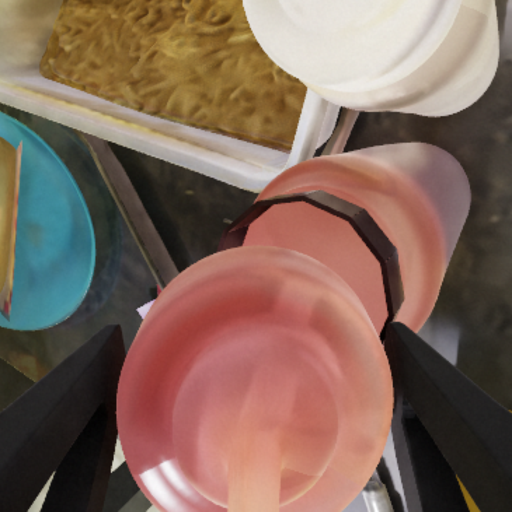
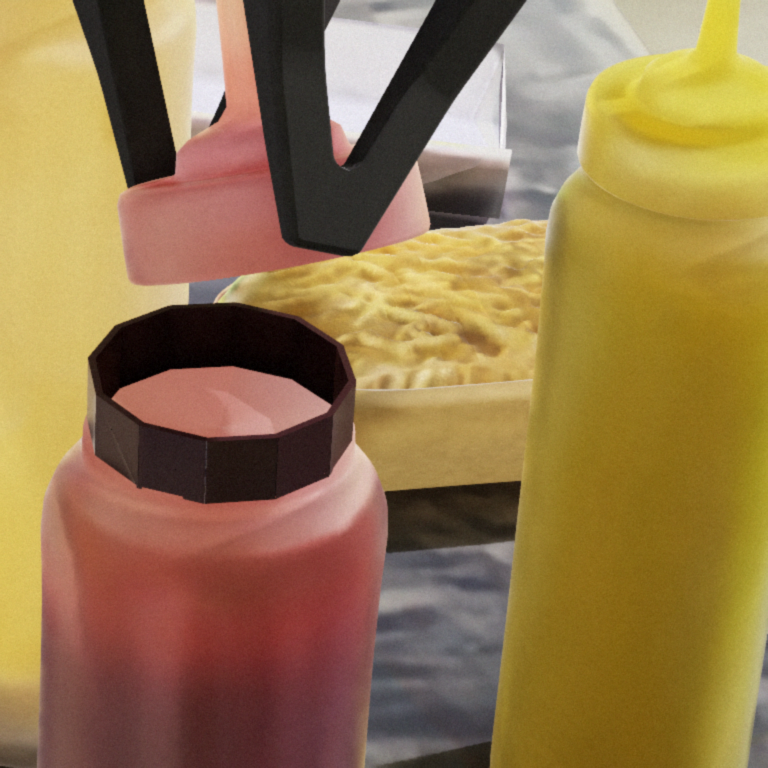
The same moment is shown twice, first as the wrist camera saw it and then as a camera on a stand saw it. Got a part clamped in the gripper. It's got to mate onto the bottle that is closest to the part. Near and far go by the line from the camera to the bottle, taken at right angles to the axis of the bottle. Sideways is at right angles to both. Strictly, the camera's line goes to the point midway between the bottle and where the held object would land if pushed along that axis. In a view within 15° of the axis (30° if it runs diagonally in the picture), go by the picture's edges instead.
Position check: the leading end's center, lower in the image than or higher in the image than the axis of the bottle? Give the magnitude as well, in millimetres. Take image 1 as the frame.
Lower, 7.6 mm
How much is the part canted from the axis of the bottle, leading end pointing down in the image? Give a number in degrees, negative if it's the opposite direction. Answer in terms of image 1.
-18
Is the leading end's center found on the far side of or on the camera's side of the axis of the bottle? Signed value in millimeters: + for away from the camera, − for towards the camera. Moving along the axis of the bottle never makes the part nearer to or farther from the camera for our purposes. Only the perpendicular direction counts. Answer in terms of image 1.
8.4
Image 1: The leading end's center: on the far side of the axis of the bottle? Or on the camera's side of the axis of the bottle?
Far side
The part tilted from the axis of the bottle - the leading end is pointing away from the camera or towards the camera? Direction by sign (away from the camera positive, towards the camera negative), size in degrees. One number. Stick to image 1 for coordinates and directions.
19
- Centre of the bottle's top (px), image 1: (294, 291)
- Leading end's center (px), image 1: (255, 370)
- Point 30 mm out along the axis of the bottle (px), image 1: (238, 335)
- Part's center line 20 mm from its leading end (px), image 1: (254, 424)
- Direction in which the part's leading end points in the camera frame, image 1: [0.00, -0.10, 0.99]
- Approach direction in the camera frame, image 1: [0.44, -0.09, 0.89]
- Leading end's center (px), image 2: (280, 257)
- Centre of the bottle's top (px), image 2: (220, 368)
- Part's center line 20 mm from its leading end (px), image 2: (262, 151)
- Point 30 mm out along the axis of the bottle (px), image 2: (227, 228)
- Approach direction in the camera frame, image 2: [-0.07, 0.85, 0.52]
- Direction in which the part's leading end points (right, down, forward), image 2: [0.16, 0.97, 0.16]
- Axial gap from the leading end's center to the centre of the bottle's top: 21.4 mm
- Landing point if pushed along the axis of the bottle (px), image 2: (274, 356)
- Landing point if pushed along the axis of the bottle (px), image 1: (292, 334)
